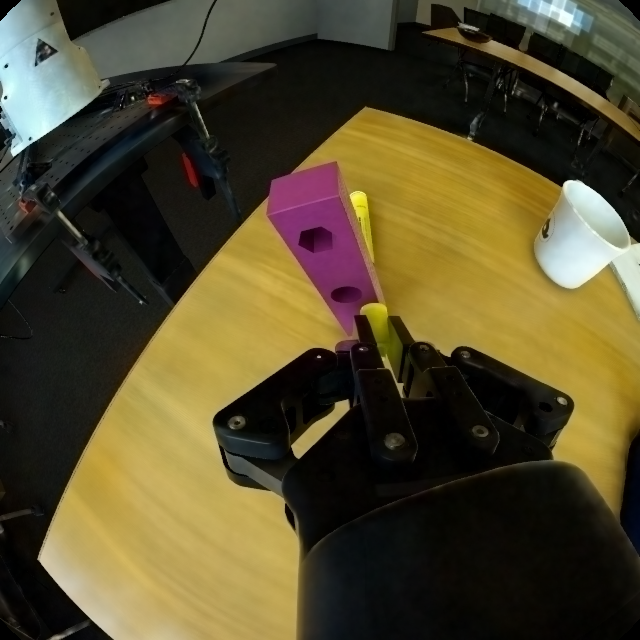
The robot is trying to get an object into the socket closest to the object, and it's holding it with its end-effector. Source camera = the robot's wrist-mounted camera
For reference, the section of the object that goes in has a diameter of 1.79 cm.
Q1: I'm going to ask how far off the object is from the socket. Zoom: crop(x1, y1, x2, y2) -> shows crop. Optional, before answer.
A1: crop(300, 220, 450, 370)
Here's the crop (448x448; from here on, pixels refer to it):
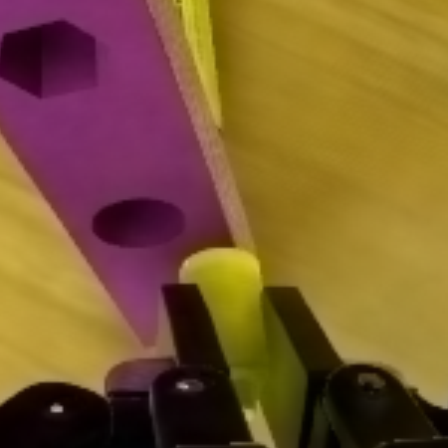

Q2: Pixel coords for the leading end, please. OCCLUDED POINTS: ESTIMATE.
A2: [219, 268]

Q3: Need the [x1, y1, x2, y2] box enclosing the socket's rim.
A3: [91, 198, 186, 247]

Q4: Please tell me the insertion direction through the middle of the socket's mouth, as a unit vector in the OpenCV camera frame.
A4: [0.00, -0.90, 0.44]

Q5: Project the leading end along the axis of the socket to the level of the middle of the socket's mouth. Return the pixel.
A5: [215, 230]

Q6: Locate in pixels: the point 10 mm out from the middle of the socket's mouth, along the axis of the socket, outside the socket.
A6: [141, 268]

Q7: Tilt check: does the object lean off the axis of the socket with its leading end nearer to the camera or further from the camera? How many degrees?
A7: 3 degrees further

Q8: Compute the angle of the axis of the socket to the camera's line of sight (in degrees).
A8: 59

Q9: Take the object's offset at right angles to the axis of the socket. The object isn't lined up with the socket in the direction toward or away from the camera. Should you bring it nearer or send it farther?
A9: Nearer

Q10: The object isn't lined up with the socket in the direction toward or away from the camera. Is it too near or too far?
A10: Too far

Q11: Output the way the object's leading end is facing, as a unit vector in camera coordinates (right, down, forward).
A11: [0.01, -0.87, 0.49]

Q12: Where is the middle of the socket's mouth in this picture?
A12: [139, 224]

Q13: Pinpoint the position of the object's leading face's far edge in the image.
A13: [219, 288]

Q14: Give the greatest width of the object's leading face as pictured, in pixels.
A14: 79

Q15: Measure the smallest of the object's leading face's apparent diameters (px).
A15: 41

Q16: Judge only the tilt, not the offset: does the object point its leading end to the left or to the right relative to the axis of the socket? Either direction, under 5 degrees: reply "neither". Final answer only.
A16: neither

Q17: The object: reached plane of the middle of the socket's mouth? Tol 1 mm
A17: no

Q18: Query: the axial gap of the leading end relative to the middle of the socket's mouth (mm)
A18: 9
